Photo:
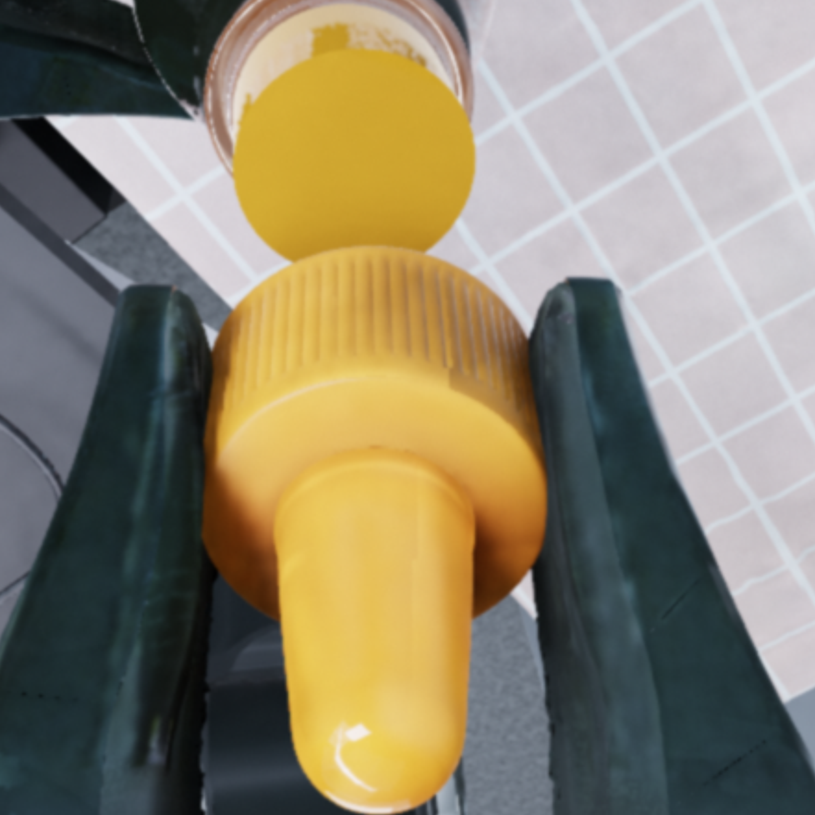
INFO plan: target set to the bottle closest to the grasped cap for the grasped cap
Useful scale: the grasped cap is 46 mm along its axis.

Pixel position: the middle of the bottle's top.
[355, 169]
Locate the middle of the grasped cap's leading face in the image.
[371, 389]
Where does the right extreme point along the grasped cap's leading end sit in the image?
[534, 367]
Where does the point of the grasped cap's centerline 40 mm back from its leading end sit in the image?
[375, 717]
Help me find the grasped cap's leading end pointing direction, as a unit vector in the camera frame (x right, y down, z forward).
[0.00, -0.56, 0.83]
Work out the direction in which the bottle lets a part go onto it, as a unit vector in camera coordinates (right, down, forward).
[-0.09, -0.56, 0.83]
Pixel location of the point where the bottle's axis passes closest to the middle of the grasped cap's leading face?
[373, 256]
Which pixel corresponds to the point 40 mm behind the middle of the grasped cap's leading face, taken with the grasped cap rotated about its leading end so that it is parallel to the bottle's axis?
[427, 714]
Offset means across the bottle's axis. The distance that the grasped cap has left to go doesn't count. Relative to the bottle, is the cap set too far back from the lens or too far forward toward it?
Too far back from the lens, 14 mm.
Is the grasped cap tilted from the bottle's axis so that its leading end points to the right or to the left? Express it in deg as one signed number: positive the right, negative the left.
5
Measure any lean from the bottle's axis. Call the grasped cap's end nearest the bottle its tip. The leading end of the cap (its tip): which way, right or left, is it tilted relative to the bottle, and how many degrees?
Right, 5°
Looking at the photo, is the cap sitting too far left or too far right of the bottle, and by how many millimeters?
Too far left, 3 mm
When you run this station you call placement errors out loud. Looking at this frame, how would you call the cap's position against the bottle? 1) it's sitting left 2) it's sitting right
1
